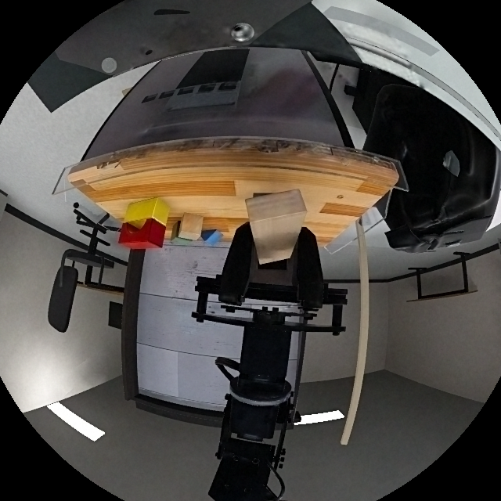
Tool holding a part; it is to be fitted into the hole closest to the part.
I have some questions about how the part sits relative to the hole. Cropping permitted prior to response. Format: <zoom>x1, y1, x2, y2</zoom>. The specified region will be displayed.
<zoom>220, 190, 320, 290</zoom>
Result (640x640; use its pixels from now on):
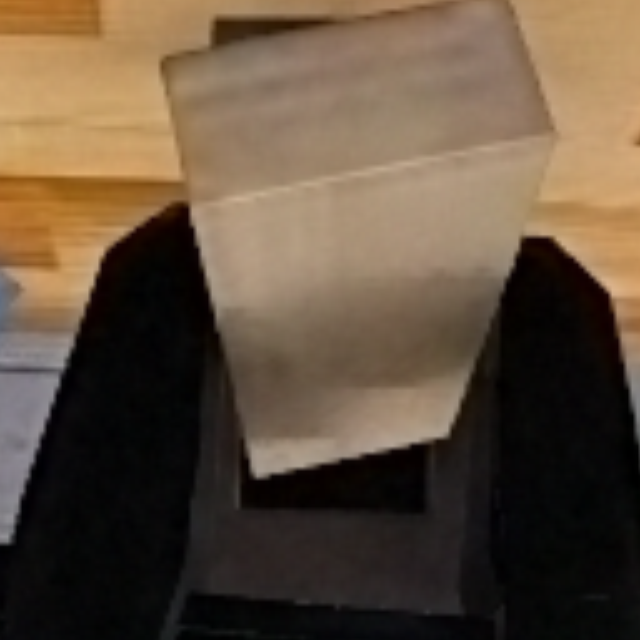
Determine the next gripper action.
Turn the part 14 deg clockwise, as seen from its rear end. Move the part 1 mm left and 5 mm down in the image. Then push it straight in.
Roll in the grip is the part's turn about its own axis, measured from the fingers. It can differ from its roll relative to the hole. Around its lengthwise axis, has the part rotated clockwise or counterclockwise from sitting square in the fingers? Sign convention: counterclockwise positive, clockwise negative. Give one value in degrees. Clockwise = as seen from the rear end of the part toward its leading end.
17
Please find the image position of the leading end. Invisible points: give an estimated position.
[341, 411]
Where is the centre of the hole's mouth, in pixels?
[335, 457]
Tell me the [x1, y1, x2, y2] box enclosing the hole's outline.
[233, 403, 436, 512]
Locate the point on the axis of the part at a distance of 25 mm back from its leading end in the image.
[345, 361]
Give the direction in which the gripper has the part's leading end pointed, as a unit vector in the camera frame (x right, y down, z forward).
[0.09, 0.27, 0.96]
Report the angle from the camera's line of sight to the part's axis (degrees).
14
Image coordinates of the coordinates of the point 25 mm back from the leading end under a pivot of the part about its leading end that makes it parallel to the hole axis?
[345, 360]
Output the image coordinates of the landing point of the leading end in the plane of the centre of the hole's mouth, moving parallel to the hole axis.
[339, 428]
